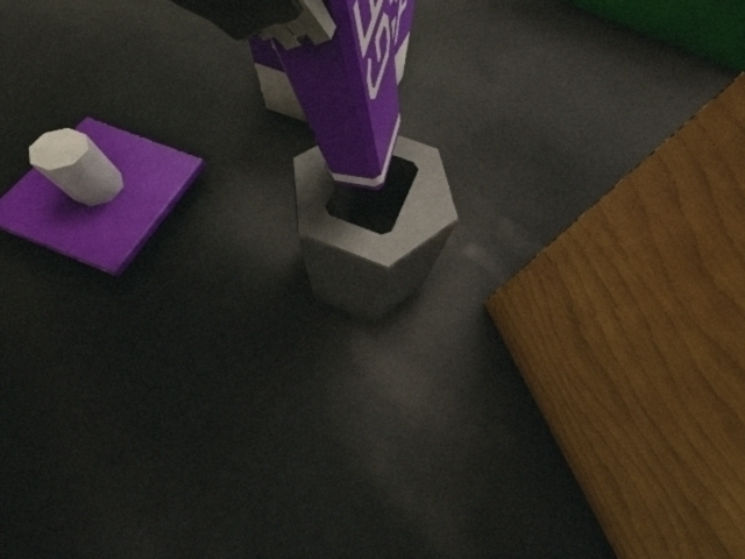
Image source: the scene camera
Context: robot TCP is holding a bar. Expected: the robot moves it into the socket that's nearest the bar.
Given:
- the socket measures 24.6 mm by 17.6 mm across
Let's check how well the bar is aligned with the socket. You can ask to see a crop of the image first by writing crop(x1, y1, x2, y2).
crop(200, 0, 580, 380)
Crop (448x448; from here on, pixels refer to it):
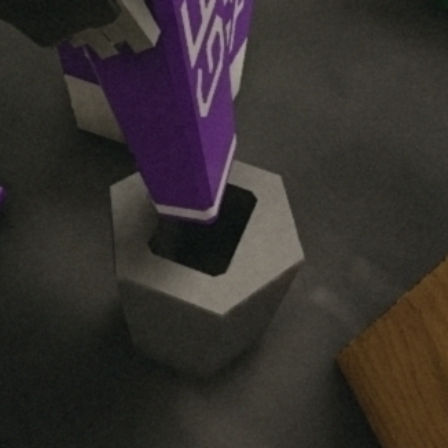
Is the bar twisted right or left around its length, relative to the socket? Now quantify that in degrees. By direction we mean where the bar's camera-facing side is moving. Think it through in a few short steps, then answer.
Across its lower end, its midline runs from [168, 179] to [227, 187]
Matched to the socket, that would run from [170, 176] to [226, 190]
So it's rolled about 7° right
Answer: right, 7°
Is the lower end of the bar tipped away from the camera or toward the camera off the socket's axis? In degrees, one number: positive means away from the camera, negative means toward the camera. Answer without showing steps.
+8
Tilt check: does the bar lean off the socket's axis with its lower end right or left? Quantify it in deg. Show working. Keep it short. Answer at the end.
Lower end at [197, 183]
30 mm back along its center line: [164, 47]
If it were straight, that would be at [209, 28]
The difference has a component of 42.9 px left
At about 7.11 px/mm, that's 42.9 / 7.11 = 6.0 mm
Its top leans asin(6.0 / 30) = 12° that way, so its lower end points right
Answer: right, 12°
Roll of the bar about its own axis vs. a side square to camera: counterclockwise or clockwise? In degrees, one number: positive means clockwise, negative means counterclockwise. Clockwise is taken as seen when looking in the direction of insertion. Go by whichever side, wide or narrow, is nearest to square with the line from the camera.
+27
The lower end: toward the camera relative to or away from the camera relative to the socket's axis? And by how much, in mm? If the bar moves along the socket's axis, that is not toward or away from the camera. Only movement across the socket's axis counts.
away, 5.9 mm
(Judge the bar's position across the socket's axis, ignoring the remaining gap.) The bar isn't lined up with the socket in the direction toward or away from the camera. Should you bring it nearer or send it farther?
Nearer
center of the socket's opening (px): [204, 221]
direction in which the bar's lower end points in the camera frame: [0.14, 0.28, 0.95]
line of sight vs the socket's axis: 39°
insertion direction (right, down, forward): [-0.07, 0.39, 0.92]
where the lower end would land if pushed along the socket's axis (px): [196, 198]
